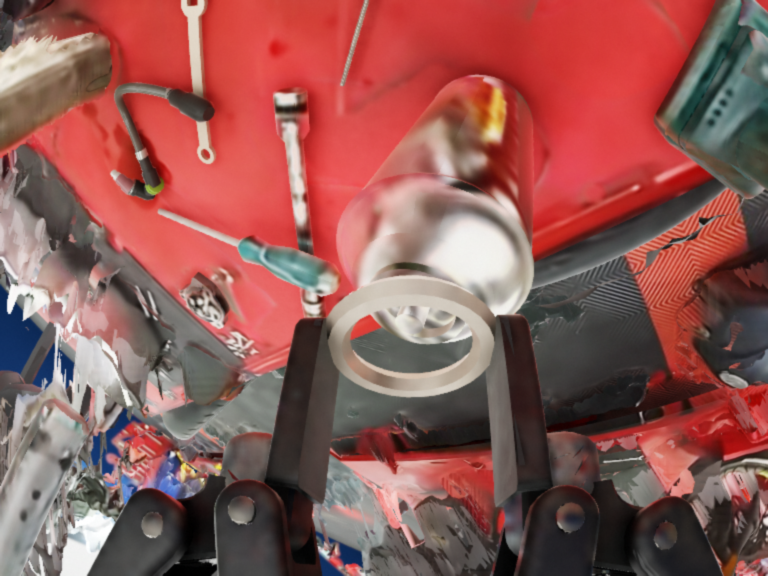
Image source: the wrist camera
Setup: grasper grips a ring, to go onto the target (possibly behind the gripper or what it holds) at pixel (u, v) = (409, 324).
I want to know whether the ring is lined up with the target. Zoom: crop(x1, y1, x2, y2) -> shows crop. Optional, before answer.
crop(240, 180, 540, 480)
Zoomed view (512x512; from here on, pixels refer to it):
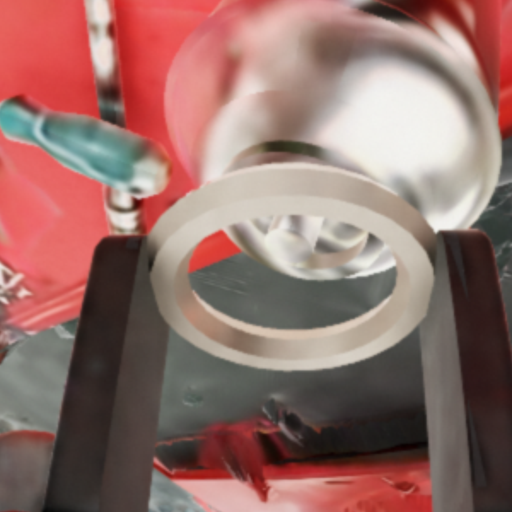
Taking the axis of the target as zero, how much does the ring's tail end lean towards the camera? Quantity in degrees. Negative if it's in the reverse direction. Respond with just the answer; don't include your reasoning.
4
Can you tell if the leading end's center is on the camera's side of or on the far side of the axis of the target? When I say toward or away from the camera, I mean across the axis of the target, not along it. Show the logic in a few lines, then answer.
Leading end at [292, 265], target at [288, 246]
Gap along the axis ≈ 11.5 mm
Pushed straight on, it lands at [313, 209]
Its miss has a component of 43.3 px towards the camera
Scale that way ≈ 4.22 px/mm
Offset = 43.3 / 4.22 = 10.3 mm
So: Camera's side
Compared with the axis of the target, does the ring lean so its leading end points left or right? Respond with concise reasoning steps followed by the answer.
Leading end at [292, 265]
10 mm back along its center line: [291, 324]
If it were straight, that would be at [271, 322]
The difference has a component of 19.3 px right
At about 7.7 px/mm, that's 19.3 / 7.7 = 2.5 mm
Its tail end leans asin(2.5 / 10) = 14° that way, so its leading end points left
So: Left
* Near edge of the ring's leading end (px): [329, 160]
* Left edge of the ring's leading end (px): [150, 241]
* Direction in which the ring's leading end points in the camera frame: [0.06, -0.68, 0.73]
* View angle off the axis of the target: 51°
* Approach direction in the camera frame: [0.32, -0.66, 0.68]
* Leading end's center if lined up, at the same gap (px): [267, 300]
